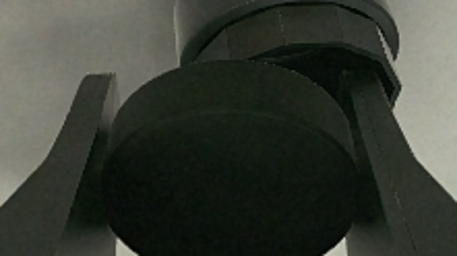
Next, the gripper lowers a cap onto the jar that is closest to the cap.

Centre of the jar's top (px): (298, 106)
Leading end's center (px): (230, 152)
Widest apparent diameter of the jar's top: 204 px
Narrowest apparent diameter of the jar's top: 114 px
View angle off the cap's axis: 46 degrees
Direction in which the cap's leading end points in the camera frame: [0.01, -0.59, 0.81]
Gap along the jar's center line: 7.6 mm
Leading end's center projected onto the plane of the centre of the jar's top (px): (226, 119)
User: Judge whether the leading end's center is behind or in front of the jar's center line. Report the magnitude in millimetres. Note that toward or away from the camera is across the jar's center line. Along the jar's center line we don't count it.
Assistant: 0.4 mm behind
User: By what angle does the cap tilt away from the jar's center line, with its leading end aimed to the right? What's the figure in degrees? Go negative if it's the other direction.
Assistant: 5
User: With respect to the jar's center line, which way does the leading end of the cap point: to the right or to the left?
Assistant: Right
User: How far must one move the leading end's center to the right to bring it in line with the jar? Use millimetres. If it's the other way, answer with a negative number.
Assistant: 14.8
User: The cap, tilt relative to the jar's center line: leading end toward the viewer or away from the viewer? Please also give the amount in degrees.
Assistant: 14 degrees away
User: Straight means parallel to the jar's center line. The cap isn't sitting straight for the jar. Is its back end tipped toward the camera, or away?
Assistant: Toward
